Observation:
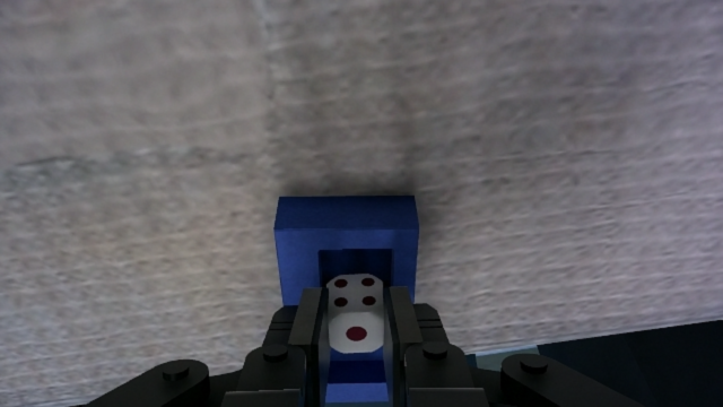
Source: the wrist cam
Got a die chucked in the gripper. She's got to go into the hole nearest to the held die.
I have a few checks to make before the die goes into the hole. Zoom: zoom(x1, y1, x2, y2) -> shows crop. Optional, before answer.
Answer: zoom(280, 240, 420, 380)
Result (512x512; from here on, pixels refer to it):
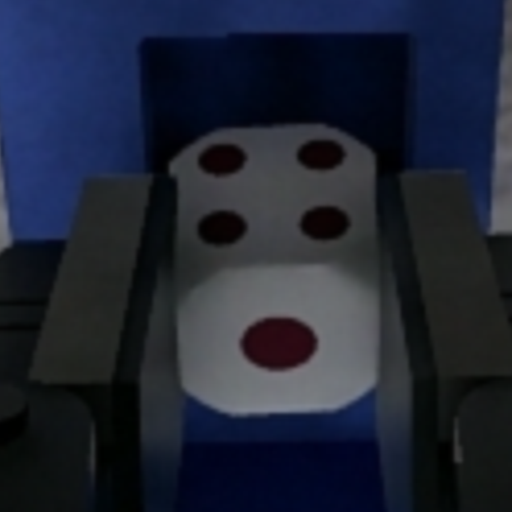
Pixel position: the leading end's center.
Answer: (275, 197)
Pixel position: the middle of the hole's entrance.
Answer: (279, 137)
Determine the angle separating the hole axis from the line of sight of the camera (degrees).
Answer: 44 degrees
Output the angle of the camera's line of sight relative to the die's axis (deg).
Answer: 42 degrees
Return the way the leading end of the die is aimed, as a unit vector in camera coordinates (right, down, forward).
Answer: [-0.03, -0.55, 0.83]
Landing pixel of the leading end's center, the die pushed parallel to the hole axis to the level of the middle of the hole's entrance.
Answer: (275, 186)
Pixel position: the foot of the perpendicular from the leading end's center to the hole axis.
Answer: (279, 147)
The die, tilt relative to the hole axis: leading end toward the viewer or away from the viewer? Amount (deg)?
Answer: Away, 3 degrees
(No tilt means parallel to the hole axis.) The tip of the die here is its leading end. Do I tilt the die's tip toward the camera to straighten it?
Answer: Yes.
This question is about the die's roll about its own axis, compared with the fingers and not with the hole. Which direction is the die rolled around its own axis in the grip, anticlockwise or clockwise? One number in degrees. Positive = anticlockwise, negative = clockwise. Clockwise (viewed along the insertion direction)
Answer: 2
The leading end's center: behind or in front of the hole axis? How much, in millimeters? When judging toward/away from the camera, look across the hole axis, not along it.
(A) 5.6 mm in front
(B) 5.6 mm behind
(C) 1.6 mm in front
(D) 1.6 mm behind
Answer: B
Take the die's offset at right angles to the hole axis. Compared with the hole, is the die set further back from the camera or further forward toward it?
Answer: Further back
